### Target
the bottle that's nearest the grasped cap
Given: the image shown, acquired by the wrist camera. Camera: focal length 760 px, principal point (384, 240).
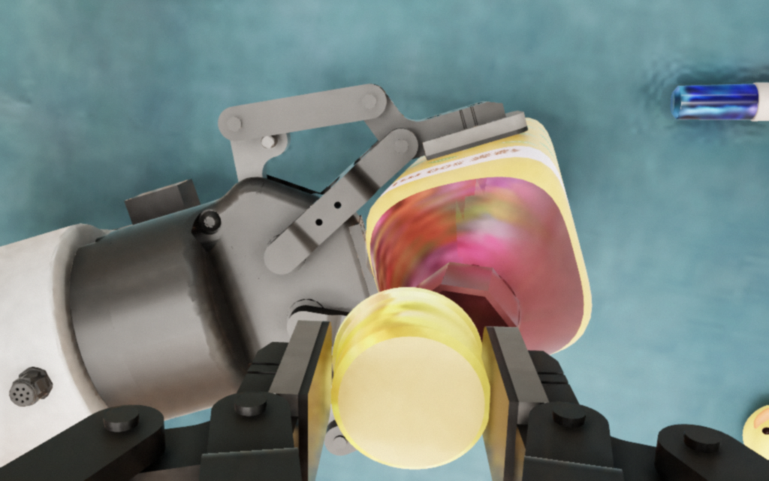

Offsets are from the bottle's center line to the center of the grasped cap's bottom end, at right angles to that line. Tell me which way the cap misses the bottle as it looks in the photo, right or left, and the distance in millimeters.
Left, 9.5 millimeters
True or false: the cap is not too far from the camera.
False
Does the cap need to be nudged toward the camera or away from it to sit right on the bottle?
Toward it
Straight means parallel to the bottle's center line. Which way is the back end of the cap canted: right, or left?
It's canted right.
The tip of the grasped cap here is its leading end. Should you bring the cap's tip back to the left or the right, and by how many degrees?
The right, 9°
